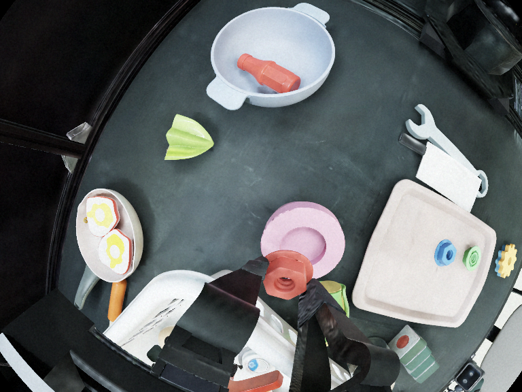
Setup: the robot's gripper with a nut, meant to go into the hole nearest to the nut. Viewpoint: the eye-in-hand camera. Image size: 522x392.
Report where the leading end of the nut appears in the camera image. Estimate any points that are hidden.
(285, 271)
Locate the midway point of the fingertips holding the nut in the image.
(284, 274)
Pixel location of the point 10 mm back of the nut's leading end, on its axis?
(284, 281)
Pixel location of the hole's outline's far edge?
(302, 267)
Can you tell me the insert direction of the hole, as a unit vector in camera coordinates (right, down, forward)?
[0.15, -0.29, 0.95]
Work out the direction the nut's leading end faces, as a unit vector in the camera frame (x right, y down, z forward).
[0.16, -0.37, 0.92]
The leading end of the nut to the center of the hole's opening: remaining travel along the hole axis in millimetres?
30.5 mm
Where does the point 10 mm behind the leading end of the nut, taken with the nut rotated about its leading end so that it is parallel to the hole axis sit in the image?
(284, 280)
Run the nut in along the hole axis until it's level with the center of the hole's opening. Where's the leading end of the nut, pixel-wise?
(288, 247)
